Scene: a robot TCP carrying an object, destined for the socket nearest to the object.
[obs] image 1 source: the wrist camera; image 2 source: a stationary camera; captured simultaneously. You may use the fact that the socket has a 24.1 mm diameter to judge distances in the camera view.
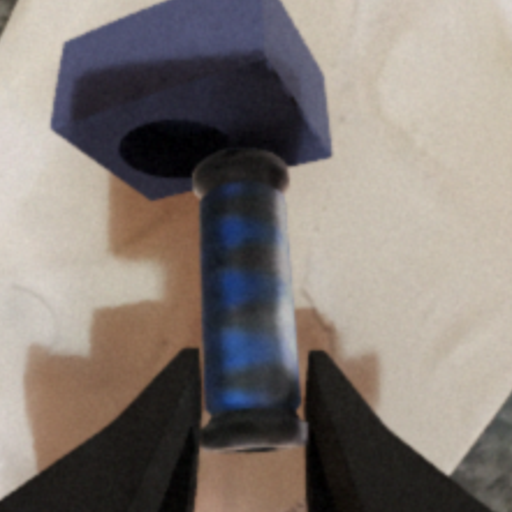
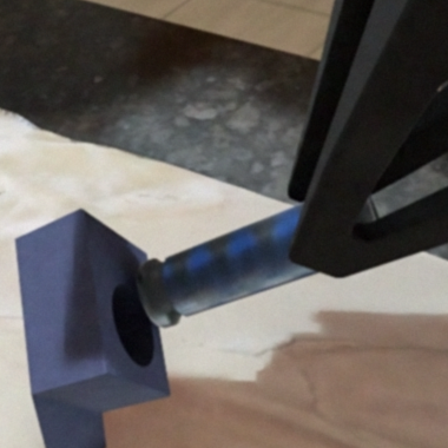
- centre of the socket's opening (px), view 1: [176, 151]
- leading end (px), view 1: [240, 170]
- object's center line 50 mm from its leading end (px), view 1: [253, 405]
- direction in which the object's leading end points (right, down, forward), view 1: [-0.07, -0.93, 0.35]
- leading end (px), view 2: [152, 296]
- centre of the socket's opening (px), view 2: [133, 324]
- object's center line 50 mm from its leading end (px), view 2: [338, 228]
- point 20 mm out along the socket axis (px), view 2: [203, 302]
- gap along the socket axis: 3 mm
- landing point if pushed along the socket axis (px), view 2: [143, 299]
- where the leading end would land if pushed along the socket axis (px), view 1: [240, 159]
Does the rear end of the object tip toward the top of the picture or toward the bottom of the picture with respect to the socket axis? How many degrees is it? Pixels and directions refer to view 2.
up, 1 degree
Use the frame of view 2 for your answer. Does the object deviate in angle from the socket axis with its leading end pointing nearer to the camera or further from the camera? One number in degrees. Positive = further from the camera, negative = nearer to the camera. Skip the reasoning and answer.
0
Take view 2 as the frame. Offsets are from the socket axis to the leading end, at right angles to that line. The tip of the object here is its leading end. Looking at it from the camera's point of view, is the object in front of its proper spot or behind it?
behind
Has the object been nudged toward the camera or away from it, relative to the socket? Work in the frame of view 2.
Away from it
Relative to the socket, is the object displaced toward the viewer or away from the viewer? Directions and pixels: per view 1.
Away from the viewer
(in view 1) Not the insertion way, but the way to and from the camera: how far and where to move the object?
4 mm closer to the camera
